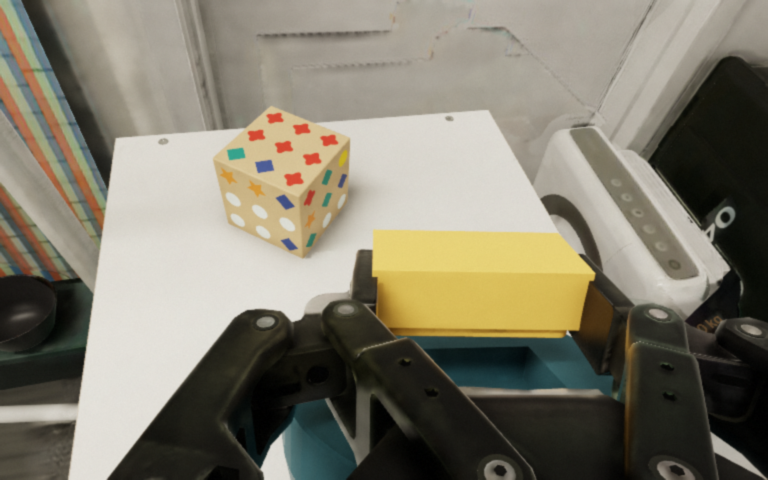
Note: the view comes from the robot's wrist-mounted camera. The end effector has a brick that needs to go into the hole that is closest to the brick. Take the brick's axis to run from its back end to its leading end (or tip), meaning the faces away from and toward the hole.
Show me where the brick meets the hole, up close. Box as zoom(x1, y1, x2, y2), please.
zoom(160, 70, 570, 480)
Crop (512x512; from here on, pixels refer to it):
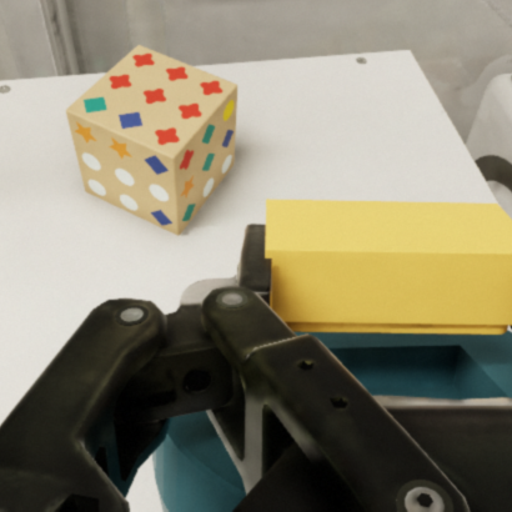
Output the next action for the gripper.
Swing the brick's back end 8 deg to the far side, pivoting on its leading end. Roll it 8 deg counterclockwise, as seen from its back end. Shift the brick 2 mm to the far side. Then guide it straight in.
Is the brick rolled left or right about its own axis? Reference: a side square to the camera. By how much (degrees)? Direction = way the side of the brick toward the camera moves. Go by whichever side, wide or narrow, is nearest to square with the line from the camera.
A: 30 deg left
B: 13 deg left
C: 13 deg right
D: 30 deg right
C
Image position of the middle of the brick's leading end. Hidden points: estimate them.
[384, 306]
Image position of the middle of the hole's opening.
[376, 375]
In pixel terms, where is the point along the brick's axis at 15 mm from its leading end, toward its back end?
[389, 255]
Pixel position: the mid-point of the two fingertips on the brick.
[381, 249]
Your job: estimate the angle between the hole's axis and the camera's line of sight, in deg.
61
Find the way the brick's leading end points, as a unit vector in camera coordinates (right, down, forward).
[-0.02, 0.92, 0.38]
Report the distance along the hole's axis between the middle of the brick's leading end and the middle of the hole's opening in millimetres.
22 mm
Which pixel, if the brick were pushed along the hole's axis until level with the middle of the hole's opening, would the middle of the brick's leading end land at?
[376, 379]
